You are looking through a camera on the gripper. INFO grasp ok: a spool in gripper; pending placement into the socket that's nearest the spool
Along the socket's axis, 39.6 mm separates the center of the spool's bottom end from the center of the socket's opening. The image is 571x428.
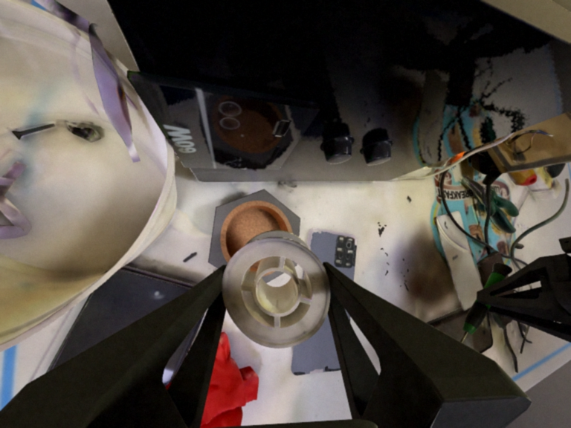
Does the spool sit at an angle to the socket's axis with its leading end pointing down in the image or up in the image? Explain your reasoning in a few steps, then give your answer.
Leading end at (276, 272)
30 mm back along its center line: (276, 289)
If it were straight, that would be at (294, 283)
The difference has a component of 5.2 px down in the image
At about 1.93 px/mm, that's 5.2 / 1.93 = 2.7 mm
Its tail end leans asin(2.7 / 30) = 5° that way, so its leading end points up in the image
Answer: up

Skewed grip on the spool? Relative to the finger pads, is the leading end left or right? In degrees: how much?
0 deg

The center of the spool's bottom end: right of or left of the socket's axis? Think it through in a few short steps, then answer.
Leading end at (276, 272), socket at (259, 238)
Gap along the axis ≈ 39.6 mm
Pushed straight in, it lands at (262, 263)
Its miss has a component of 4.2 px right
Scale that way ≈ 1.1 px/mm
Offset = 4.2 / 1.1 = 3.8 mm
Answer: right

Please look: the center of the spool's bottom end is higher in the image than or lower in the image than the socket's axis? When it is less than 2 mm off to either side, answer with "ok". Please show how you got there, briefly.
Leading end at (276, 272), socket at (259, 238)
Gap along the axis ≈ 39.6 mm
Pushed straight in, it lands at (262, 263)
Its miss has a component of 25.4 px down in the image
Scale that way ≈ 1.13 px/mm
Offset = 25.4 / 1.13 = 22.5 mm
Answer: lower
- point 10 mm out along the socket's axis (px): (261, 238)
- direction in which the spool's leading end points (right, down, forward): [-0.03, 0.01, 1.00]
